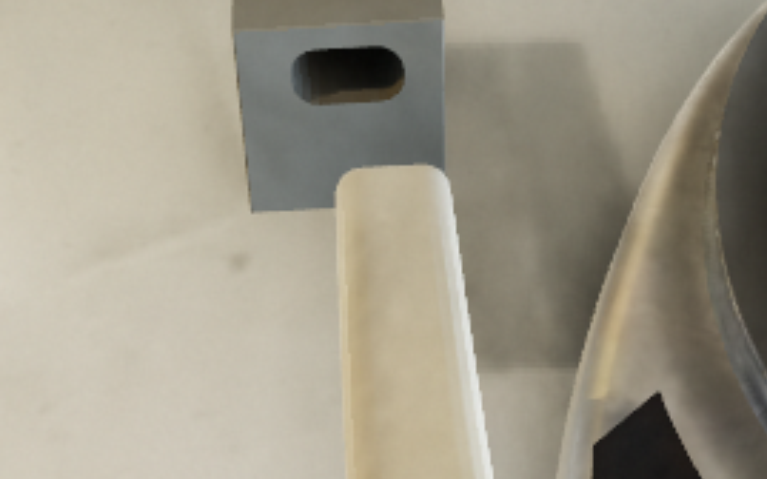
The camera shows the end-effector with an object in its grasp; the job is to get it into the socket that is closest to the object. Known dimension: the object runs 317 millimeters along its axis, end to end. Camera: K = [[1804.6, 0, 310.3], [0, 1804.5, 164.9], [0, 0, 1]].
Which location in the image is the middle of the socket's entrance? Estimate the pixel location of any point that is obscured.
(347, 76)

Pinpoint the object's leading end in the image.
(391, 183)

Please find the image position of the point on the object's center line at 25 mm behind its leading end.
(402, 289)

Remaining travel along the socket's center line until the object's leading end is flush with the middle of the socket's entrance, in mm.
23.9 mm

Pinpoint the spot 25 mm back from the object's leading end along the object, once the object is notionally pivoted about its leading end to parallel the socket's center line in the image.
(403, 317)

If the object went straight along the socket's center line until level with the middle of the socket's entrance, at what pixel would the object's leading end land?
(381, 73)

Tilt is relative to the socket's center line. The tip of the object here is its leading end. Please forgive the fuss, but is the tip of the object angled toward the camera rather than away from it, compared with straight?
No

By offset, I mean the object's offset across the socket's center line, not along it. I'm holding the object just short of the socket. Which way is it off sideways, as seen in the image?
Right.

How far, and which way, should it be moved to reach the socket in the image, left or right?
4.9 mm left

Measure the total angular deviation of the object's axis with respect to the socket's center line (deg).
10
